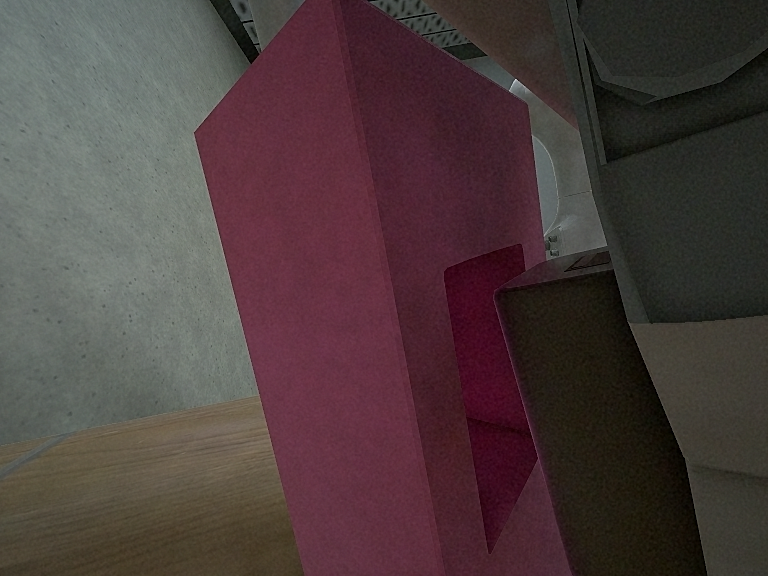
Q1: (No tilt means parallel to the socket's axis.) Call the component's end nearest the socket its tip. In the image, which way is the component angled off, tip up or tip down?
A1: Tip down

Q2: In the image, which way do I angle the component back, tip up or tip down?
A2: Tip up

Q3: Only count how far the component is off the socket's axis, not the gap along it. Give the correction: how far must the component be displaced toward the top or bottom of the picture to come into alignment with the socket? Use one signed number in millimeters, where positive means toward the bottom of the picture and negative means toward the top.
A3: -2 mm

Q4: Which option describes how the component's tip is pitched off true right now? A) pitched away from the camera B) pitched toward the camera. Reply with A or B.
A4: A

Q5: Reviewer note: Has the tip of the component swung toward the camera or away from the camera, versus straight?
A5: The tip has swung 3° away from the camera.

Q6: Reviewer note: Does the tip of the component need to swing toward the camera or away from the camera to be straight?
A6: The tip needs to swing 3° toward the camera.
